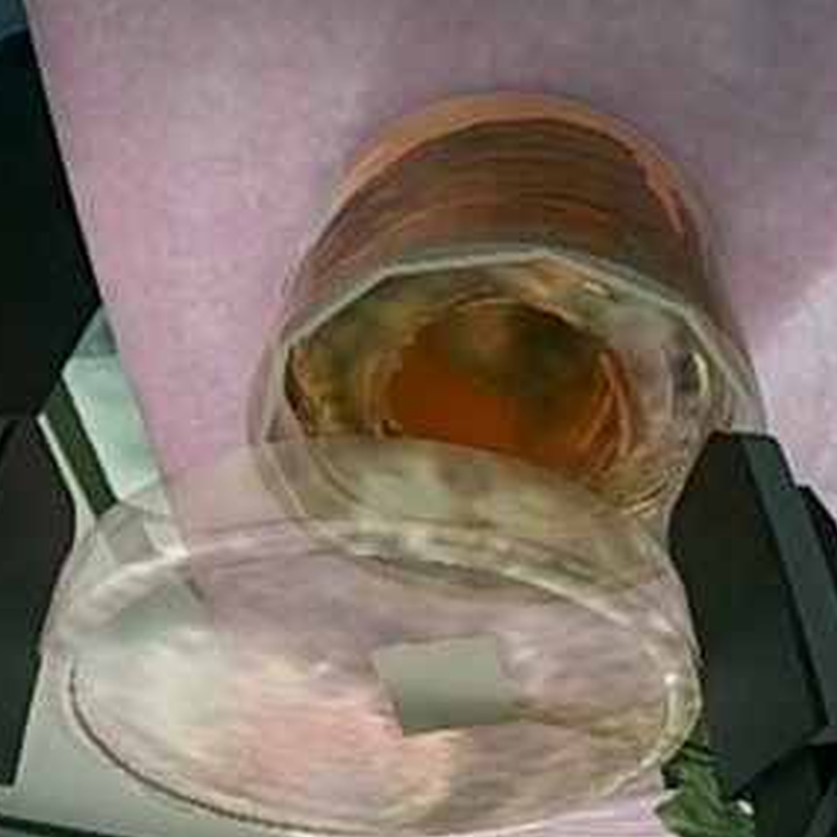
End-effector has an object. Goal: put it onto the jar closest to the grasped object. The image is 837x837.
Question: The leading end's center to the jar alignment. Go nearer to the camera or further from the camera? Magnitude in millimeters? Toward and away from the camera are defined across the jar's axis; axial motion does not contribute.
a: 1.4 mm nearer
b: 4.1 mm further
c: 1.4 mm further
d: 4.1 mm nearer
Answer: d
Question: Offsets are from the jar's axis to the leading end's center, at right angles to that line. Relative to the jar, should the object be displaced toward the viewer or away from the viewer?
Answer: Toward the viewer
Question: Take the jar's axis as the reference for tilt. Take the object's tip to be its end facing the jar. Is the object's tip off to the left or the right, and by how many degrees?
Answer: The left, 6°
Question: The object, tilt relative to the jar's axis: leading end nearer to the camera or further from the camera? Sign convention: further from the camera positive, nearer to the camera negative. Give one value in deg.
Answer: 4
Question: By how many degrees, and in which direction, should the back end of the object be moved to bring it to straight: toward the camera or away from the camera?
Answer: 4°, away from the camera
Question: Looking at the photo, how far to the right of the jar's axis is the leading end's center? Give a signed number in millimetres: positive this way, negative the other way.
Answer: -16.9
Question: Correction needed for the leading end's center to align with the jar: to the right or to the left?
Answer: right
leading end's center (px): (370, 673)
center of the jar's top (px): (505, 461)
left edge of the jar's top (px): (260, 440)
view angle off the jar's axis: 48 degrees
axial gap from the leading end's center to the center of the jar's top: 38.2 mm
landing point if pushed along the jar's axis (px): (400, 467)
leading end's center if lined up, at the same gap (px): (494, 672)
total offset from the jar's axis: 17.4 mm
